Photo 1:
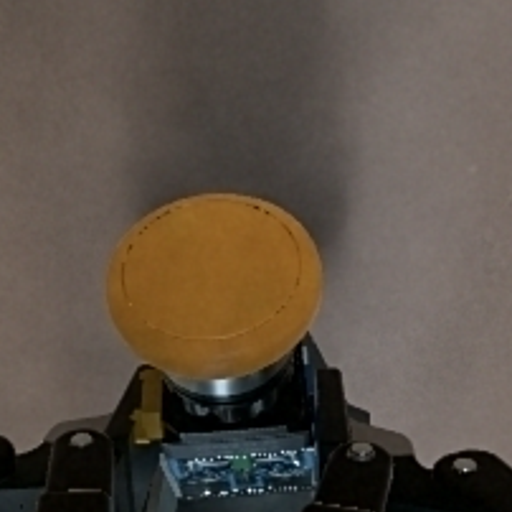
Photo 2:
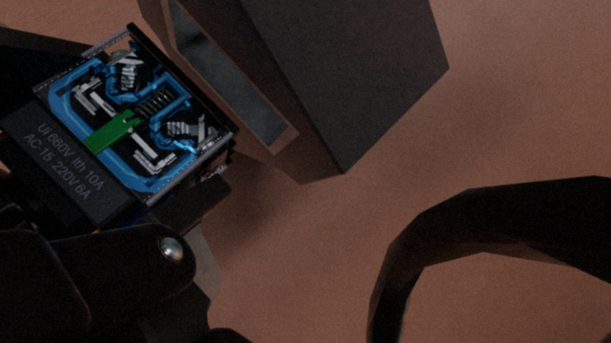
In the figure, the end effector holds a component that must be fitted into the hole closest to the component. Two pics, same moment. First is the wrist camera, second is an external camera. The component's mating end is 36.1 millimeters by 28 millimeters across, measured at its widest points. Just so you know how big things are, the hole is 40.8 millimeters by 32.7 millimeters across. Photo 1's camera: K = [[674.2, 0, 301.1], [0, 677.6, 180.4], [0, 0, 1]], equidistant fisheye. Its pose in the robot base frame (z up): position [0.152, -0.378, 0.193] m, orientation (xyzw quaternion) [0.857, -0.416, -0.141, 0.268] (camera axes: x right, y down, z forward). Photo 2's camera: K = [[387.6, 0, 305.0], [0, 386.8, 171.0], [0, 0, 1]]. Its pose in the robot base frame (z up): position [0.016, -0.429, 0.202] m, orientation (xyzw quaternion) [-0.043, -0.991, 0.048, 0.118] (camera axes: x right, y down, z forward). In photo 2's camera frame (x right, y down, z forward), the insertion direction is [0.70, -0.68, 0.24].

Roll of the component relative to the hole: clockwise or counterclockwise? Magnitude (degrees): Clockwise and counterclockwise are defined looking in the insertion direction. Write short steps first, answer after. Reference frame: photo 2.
Across its leading end, its midline runs from [141, 55] to [235, 148]
Matched to the hole, that would run from [140, 50] to [234, 151]
So it's rolled about 8° counterclockwise
Answer: counterclockwise, 8°
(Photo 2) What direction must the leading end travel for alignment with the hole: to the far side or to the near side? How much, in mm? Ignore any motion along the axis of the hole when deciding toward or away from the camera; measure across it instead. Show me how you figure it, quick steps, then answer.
Photo 2: leading end at [188, 101], hole at [225, 83]
Photo 1: leading end at [245, 448], hole at [237, 471]
Let g be the gap along the axis, d the offset away from photo 2's camera, and s the offset downward in photo 2
s ≈ -2.5 mm
In photo 2 it looks 10.9 mm out along the axis: 0.97 g + 0.24 d = 10.9
In photo 1 it looks 5.9 mm out along the axis: 0.51 g + 0.77 d + 0.38 s = 5.9
Solving: g = 10.8 mm, d = 1.7 mm
Answer: near side, 1.7 mm
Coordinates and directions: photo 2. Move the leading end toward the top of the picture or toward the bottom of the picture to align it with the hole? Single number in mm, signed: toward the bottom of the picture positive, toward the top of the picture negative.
2.5
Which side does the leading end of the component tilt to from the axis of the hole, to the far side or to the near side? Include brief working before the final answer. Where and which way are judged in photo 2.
If it were straight, the component would be seen about 82° from end-on
It's seen about 74° from end-on
Its back end leans 82 - 74 = 8° to the near side, so its leading end points to the far side
Answer: far side
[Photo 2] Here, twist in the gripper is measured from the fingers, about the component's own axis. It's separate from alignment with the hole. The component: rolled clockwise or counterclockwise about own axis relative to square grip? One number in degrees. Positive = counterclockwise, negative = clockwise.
7
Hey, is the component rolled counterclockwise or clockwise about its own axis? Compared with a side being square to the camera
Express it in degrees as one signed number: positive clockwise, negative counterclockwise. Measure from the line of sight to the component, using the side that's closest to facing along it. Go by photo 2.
-21
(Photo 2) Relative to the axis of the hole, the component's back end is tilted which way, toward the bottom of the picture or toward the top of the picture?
up
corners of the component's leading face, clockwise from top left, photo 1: [177, 406], [307, 396], [319, 490], [178, 500]
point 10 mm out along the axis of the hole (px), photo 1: [234, 452]
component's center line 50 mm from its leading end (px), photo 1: [225, 348]
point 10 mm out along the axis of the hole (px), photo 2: [197, 106]
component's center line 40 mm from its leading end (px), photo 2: [52, 203]
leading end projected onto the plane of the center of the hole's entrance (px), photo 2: [218, 76]
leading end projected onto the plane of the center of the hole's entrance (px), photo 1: [248, 468]
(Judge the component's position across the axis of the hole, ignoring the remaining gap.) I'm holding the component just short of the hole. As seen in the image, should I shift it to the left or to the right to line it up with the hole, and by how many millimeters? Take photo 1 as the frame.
To the left, 3.0 mm
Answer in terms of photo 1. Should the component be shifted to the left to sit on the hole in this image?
Yes
